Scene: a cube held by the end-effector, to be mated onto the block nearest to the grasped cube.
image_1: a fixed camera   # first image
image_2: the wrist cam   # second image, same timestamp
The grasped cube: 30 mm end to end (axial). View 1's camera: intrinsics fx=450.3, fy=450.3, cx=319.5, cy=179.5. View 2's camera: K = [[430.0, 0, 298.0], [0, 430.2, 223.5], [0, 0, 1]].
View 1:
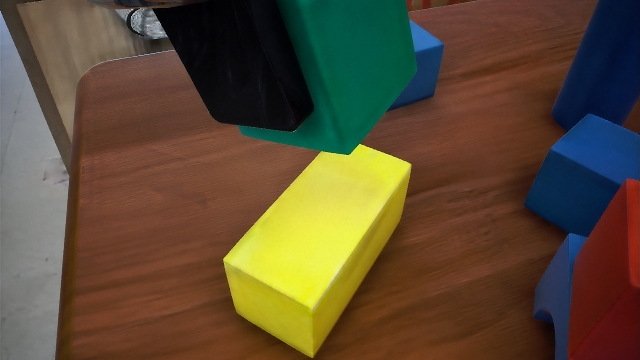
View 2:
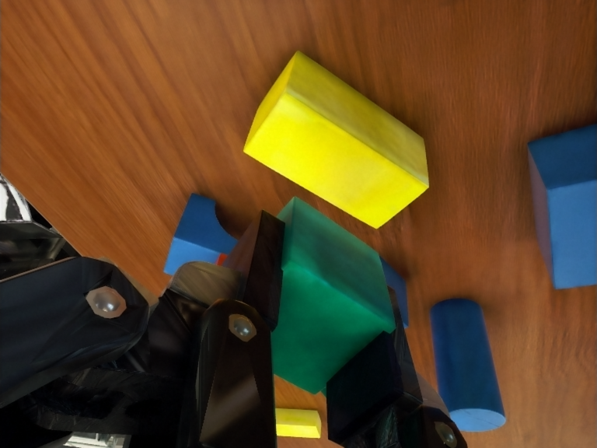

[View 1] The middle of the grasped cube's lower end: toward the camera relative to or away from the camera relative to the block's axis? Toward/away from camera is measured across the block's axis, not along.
toward

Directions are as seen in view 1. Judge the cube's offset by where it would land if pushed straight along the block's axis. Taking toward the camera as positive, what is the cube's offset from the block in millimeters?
6.6 mm

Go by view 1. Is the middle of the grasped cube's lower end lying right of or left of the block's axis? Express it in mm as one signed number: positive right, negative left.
0.5

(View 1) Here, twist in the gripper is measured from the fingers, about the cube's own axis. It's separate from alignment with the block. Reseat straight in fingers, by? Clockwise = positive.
-2°

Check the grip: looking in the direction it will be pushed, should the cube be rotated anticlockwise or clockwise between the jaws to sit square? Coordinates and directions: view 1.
It should be rotated anticlockwise between the jaws.

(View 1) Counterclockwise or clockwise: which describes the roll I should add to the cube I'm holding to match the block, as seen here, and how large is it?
Counterclockwise, 3°.

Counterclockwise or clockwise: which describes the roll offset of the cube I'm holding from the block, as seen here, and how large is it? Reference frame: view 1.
Clockwise, 3°.

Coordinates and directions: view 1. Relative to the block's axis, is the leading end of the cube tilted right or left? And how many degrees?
17° right

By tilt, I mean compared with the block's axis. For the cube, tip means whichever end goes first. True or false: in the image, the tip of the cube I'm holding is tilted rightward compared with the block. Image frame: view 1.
True

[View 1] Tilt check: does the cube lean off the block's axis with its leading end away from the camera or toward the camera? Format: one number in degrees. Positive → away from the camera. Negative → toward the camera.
-4

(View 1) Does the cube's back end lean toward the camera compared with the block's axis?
no

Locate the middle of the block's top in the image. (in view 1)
(326,206)

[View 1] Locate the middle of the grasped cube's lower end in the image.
(329,104)

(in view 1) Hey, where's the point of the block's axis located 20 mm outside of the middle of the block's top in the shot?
(327,154)

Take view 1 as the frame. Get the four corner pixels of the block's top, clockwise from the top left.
(336,134), (413,163), (312,310), (220,258)

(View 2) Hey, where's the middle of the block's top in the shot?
(336,170)

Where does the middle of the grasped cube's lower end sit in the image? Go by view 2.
(305,259)

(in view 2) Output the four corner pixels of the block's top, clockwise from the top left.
(284,91), (431,187), (376,230), (241,152)

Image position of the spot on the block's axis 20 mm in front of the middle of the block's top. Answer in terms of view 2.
(333,210)

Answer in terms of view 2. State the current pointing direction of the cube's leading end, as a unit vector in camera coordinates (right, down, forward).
[0.03, -0.50, 0.87]

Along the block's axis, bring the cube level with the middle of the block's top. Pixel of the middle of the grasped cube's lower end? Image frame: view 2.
(317,169)

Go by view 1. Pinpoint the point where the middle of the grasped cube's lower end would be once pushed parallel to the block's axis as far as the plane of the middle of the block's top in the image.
(328,223)

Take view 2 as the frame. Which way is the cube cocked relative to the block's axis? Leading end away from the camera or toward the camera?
away

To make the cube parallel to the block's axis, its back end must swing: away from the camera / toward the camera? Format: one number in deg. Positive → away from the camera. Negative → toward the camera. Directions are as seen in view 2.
17
